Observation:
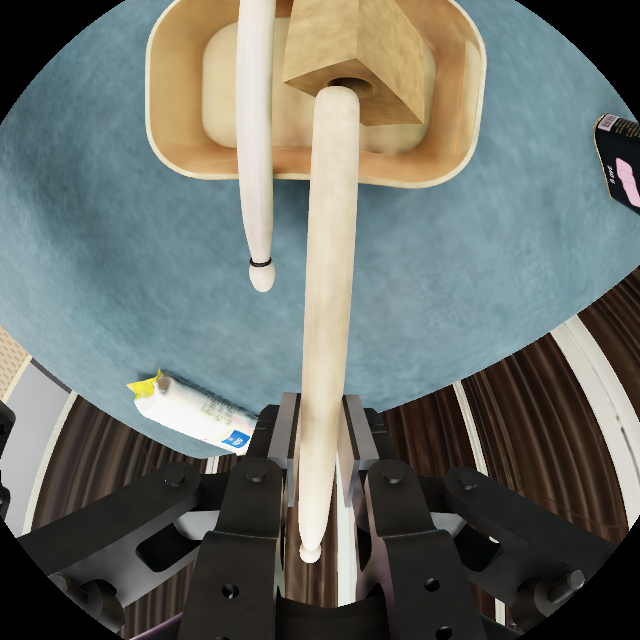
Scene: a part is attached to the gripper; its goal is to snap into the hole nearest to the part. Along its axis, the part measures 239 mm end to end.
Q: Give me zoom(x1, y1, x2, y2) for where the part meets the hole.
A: zoom(210, 40, 420, 250)
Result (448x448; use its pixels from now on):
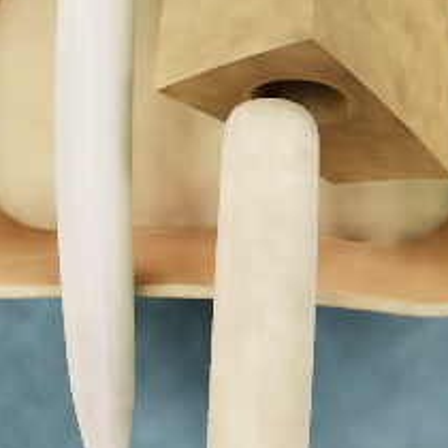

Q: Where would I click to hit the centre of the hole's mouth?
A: (299, 103)

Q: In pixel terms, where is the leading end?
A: (272, 115)

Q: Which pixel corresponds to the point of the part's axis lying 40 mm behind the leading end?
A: (261, 323)

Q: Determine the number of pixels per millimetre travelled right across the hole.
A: 6.0

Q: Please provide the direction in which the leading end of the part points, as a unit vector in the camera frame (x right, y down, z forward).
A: [0.05, -0.97, -0.22]

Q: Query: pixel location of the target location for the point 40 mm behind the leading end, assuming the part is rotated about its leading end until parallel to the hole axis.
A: (256, 331)

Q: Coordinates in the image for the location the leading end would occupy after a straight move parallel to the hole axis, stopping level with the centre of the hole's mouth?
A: (273, 99)

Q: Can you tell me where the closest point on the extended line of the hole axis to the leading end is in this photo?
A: (299, 118)

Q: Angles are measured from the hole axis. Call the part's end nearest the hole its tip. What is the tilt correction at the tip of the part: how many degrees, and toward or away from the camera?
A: 11° toward the camera

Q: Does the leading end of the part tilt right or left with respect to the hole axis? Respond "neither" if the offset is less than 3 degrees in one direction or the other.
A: neither

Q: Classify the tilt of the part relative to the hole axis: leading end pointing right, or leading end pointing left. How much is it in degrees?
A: left, 1 degree
